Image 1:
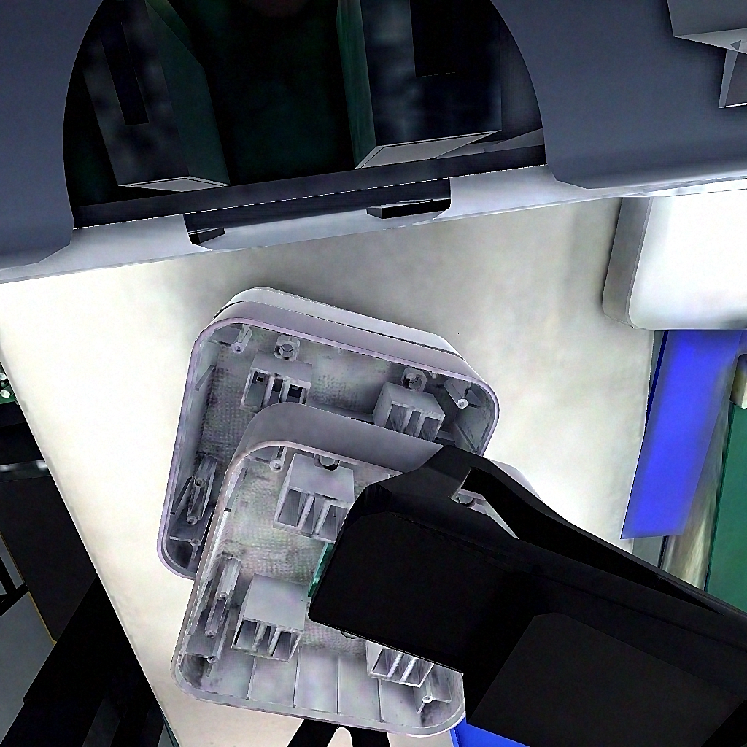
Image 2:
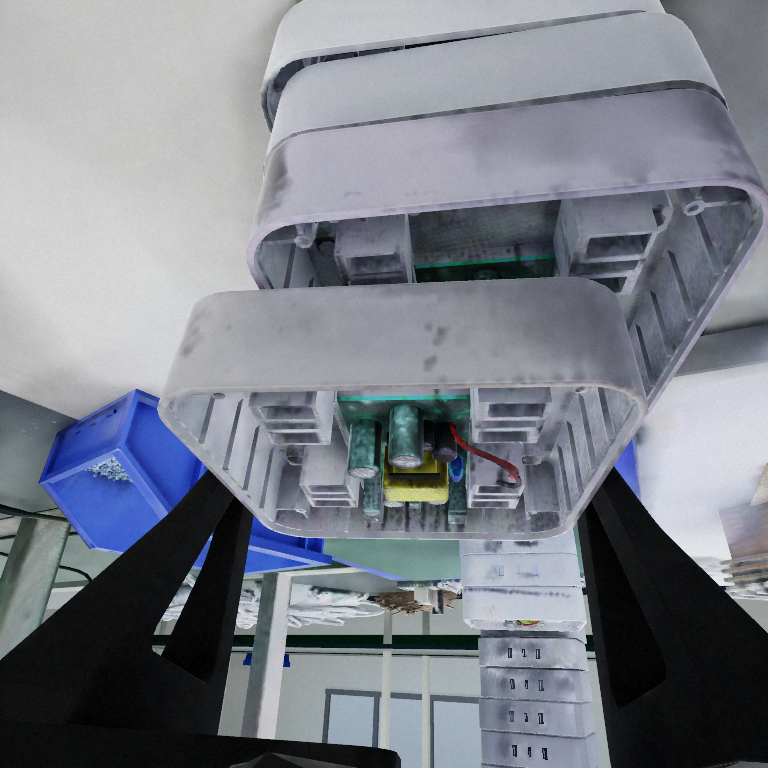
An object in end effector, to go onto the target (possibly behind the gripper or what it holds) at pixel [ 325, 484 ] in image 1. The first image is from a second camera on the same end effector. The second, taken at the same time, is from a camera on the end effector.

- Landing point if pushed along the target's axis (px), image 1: (358, 545)
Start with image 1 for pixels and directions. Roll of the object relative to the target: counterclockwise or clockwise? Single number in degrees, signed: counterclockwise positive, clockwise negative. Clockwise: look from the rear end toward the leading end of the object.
-2.7
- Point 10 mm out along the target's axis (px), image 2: (489, 390)
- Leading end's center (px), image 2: (406, 401)
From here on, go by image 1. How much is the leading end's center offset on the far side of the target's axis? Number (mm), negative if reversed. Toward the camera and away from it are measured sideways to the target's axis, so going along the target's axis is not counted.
25.8
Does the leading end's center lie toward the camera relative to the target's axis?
No
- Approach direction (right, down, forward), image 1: [-0.11, -0.35, 0.93]
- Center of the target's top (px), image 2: (486, 353)
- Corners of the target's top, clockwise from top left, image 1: (197, 304), (514, 386), (416, 612), (149, 576)
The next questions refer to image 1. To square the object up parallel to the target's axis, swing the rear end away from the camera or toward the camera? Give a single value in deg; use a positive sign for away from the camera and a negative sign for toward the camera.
1.0
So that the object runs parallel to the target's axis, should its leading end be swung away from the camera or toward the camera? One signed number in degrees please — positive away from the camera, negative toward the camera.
-1.0
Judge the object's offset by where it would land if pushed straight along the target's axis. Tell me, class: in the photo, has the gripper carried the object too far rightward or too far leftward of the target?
It has carried it too far rightward.
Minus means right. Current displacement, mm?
-9.3 mm
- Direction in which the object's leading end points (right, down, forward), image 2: [0.04, -0.85, 0.53]
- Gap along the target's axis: 3.1 mm
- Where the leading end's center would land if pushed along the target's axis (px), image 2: (406, 391)
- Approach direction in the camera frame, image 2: [0.04, -0.87, 0.49]
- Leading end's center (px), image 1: (359, 552)
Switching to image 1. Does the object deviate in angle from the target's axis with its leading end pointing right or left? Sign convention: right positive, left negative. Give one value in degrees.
2.6
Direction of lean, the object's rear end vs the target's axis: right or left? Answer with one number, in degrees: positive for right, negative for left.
-2.6
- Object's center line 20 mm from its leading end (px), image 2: (405, 470)
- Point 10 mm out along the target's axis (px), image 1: (326, 504)
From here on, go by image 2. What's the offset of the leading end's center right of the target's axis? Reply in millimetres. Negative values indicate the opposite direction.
-20.6
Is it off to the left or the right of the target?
left
